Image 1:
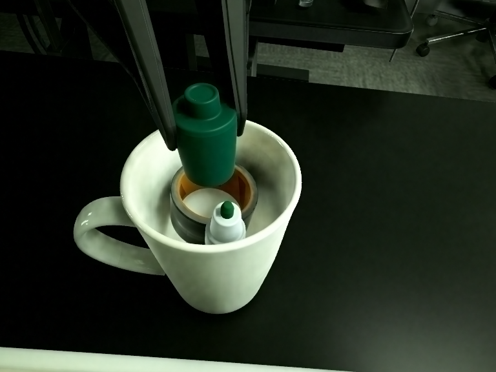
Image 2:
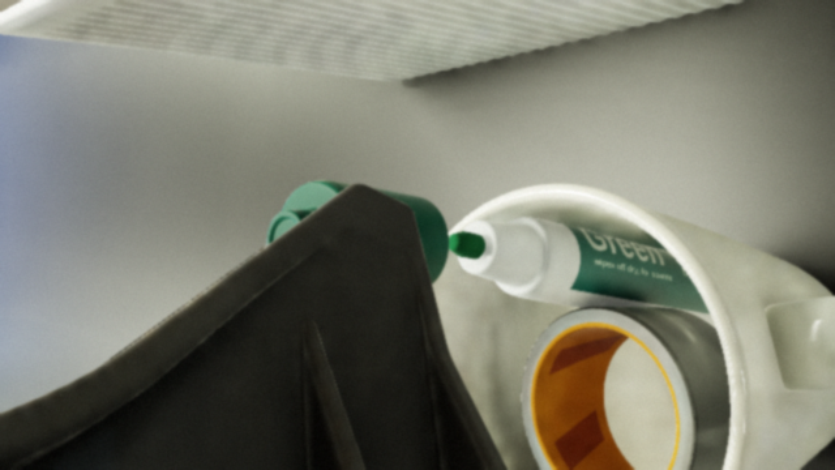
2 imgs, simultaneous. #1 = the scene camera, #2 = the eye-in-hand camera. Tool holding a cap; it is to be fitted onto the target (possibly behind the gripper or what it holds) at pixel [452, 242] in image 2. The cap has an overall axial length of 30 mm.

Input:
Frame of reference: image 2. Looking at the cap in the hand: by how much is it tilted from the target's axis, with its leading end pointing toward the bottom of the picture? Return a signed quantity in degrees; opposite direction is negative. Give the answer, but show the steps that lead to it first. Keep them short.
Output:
Leading end at (414,244)
10 mm back along its center line: (374,242)
If it were straight, that would be at (373,242)
The difference has a component of 0.7 px toward the bottom of the picture
At about 5.92 px/mm, that's 0.7 / 5.92 = 0.1 mm
Its rear end leans asin(0.1 / 10) = 1° that way, so its leading end points toward the top of the picture
Answer: -1
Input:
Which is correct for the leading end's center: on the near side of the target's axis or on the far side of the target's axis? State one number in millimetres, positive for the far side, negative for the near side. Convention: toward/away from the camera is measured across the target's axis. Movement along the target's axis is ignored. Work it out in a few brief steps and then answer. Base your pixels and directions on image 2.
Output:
Image 2: leading end at (414,244), target at (452,242)
Image 1: leading end at (209,168), target at (227,203)
Let g be the gap along the axis, d the offset away from image 2's camera, and s the offset downward in image 2
s ≈ 0.8 mm
In image 2 it looks 6.7 mm out along the axis: 0.65 g + 0.76 d = 6.7
In image 1 it looks -6.0 mm across the axis (right is positive): 0.98 d + 0.19 s = -6.0
Solving: g = 17.6 mm, d = -6.3 mm
Answer: -6.3
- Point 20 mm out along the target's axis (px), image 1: (227,168)
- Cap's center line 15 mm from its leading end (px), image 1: (206,134)
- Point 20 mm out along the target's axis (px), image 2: (380,237)
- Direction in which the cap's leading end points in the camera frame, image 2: [0.66, 0.04, 0.75]
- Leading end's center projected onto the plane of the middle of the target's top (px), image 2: (476,248)
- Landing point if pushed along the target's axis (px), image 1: (211,199)
